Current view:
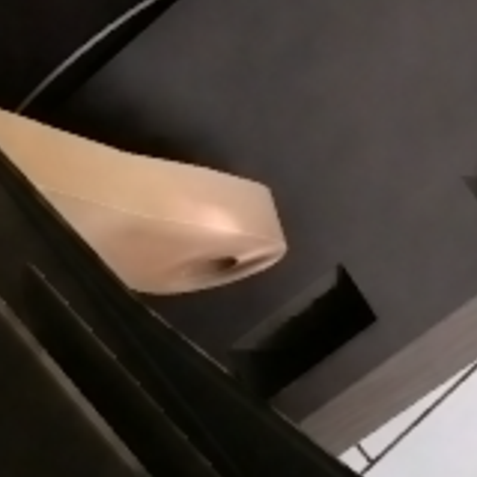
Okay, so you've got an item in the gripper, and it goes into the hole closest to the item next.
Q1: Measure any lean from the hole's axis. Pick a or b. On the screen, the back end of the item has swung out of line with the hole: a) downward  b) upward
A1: b
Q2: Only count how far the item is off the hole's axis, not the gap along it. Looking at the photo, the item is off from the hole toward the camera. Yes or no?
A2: No
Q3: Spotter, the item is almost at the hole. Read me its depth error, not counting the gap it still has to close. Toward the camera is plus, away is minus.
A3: -5.2 mm
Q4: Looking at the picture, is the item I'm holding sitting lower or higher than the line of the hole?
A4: higher
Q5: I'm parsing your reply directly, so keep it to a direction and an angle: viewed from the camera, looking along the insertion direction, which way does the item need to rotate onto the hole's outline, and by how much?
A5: counterclockwise 15°
